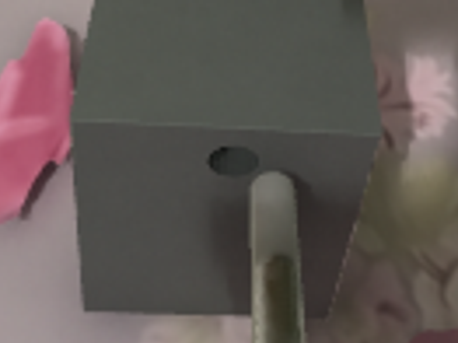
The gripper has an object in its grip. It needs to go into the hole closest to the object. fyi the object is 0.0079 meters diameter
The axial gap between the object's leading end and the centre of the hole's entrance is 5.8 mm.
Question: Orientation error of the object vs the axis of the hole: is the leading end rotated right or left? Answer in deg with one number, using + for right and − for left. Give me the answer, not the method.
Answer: -0.5

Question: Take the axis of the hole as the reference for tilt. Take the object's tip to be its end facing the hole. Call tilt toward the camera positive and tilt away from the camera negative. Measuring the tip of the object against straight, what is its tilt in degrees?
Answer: -13.6°

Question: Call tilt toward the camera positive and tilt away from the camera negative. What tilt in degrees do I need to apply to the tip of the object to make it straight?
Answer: +13.6°

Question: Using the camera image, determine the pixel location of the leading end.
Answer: (272, 188)

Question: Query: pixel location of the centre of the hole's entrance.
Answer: (233, 161)

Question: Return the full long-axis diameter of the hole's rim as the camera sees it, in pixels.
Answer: 51

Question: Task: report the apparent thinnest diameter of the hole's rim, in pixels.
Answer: 31

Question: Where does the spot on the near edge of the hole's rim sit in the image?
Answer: (233, 145)

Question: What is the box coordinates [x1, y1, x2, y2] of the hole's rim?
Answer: [207, 145, 259, 177]

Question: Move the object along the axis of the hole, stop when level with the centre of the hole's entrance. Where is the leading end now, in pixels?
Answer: (271, 162)

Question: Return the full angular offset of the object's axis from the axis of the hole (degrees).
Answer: 13.6
